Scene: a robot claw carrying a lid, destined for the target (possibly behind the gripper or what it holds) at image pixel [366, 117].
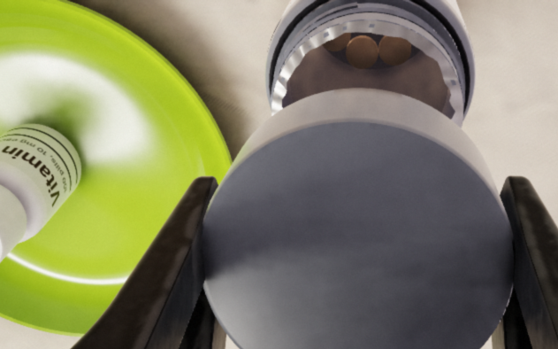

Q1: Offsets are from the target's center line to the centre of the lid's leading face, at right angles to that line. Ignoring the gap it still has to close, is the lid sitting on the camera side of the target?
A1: No
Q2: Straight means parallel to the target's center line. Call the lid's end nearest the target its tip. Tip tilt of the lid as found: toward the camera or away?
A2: As found, the tip is tilted 7° away from the camera.
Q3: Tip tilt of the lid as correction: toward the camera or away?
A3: As correction, the tip should be tilted 7° toward the camera.
